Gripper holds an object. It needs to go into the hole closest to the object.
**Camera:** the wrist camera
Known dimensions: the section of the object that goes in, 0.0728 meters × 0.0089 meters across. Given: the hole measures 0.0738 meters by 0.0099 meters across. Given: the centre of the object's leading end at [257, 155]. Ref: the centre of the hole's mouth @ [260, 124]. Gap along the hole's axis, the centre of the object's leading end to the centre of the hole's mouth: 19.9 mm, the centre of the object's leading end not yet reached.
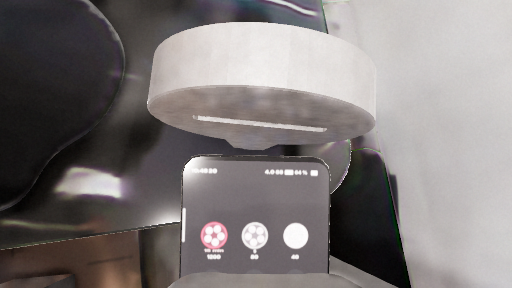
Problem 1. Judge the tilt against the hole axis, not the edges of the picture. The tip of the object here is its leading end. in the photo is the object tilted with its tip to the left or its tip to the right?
left

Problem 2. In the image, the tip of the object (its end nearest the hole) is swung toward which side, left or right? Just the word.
left

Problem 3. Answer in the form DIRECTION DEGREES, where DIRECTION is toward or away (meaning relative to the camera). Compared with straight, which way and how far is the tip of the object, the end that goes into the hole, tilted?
toward 8.1

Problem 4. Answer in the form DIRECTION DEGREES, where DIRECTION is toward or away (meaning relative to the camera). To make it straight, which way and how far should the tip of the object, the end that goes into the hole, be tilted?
away 8.1

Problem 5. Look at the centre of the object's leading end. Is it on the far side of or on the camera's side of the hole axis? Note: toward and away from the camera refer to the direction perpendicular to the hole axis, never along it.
camera's side

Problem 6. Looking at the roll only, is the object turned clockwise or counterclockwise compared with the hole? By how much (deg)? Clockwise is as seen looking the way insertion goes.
counterclockwise, 0.7°
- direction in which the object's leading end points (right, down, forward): [0.02, -1.00, 0.04]
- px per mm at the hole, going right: 1.8
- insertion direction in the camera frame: [0.08, -0.98, 0.18]
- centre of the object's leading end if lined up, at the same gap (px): [257, 159]
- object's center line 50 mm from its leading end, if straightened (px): [249, 260]
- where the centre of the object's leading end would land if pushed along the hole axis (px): [260, 116]
